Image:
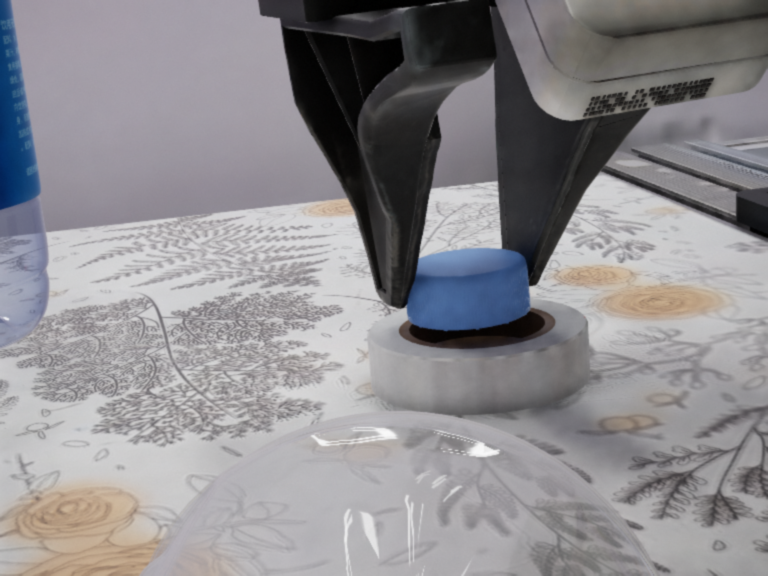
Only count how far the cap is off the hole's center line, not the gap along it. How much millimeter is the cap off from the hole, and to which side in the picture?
1.8 mm to the left
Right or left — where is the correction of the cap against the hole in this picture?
Right
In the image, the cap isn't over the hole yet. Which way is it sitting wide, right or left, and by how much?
Left, 1.8 mm
